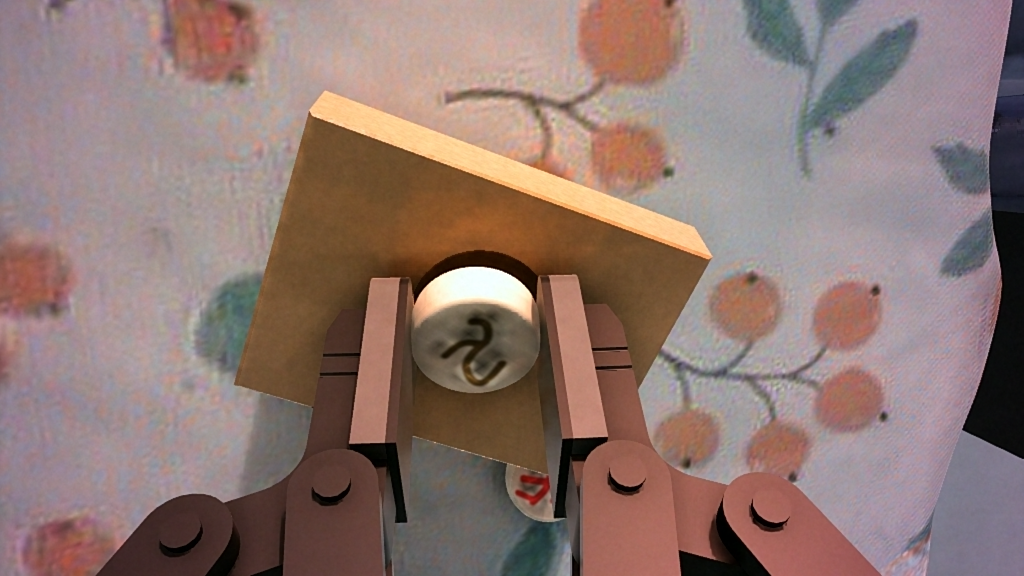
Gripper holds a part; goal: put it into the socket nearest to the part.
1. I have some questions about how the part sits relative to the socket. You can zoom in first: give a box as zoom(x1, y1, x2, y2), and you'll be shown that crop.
zoom(340, 150, 590, 400)
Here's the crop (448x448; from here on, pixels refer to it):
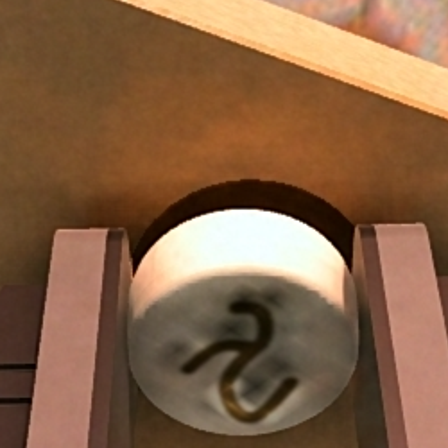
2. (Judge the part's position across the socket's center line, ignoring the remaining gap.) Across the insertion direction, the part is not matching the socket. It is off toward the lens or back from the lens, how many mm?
Toward the lens, 1.5 mm.
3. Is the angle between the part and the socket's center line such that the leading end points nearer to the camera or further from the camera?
nearer
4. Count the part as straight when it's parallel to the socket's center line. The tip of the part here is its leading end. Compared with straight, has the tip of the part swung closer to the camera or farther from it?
closer
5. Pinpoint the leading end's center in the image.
[242, 293]
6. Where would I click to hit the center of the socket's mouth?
[252, 293]
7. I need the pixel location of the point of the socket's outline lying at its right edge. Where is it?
[376, 295]
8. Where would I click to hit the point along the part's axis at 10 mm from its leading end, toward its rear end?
[243, 357]
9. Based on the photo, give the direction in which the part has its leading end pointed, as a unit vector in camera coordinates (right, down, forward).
[-0.05, -0.61, 0.79]
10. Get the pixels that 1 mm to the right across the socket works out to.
9.3
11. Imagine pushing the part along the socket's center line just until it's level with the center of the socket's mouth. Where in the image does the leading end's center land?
[242, 281]
